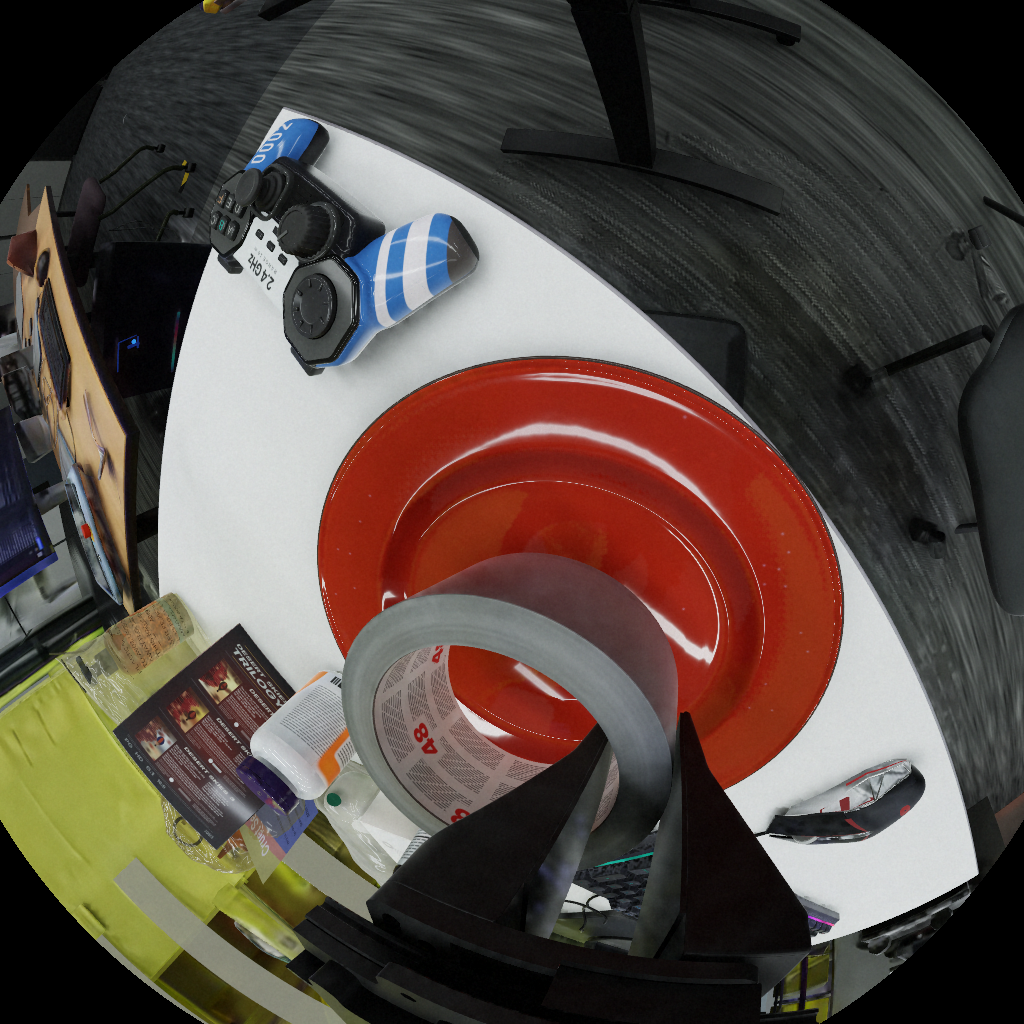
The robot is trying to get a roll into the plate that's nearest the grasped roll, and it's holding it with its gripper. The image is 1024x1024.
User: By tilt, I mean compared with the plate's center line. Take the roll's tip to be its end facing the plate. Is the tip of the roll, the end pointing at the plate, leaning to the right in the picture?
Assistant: Yes
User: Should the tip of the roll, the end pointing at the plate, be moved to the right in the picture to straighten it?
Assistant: No
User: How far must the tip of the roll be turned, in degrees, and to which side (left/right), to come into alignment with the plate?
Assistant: 6 degrees, left
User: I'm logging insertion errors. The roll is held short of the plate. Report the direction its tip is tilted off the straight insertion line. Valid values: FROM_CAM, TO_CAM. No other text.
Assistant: FROM_CAM
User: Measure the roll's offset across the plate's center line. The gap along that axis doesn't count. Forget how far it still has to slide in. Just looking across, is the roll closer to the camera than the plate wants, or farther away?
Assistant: closer
